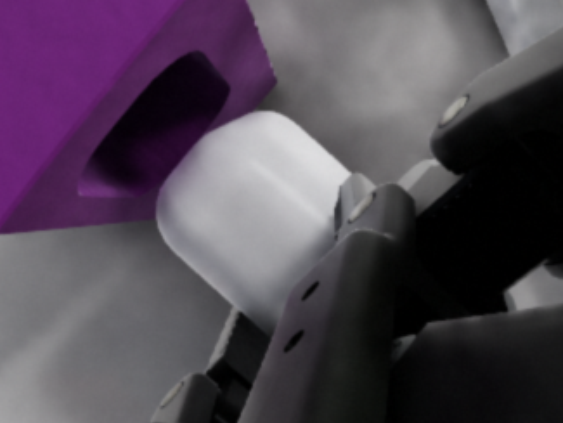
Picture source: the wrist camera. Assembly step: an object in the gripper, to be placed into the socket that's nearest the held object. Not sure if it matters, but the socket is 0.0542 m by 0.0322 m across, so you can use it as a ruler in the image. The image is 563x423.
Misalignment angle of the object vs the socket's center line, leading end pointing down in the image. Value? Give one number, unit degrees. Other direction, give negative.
-0.7
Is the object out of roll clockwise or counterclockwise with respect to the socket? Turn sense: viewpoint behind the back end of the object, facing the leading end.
counterclockwise
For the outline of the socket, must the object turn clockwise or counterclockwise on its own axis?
clockwise
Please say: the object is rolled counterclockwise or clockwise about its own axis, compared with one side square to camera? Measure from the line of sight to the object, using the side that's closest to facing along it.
counterclockwise
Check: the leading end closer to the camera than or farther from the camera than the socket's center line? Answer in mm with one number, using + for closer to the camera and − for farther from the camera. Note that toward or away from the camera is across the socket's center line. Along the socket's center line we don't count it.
-17.3
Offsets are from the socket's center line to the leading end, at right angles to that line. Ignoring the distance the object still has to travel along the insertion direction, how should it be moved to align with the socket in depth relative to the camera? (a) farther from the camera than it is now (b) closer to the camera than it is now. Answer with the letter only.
b
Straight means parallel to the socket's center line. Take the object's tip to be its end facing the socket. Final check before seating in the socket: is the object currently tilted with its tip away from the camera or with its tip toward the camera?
It is tilted with its tip 5.1° toward the camera.
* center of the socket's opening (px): (164, 134)
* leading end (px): (202, 147)
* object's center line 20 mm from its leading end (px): (270, 208)
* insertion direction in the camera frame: [-0.74, -0.65, 0.17]
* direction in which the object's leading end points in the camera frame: [-0.74, -0.67, 0.08]
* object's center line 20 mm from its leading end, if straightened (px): (271, 207)
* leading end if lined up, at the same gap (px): (179, 147)
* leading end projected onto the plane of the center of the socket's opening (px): (189, 136)
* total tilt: 5.1°
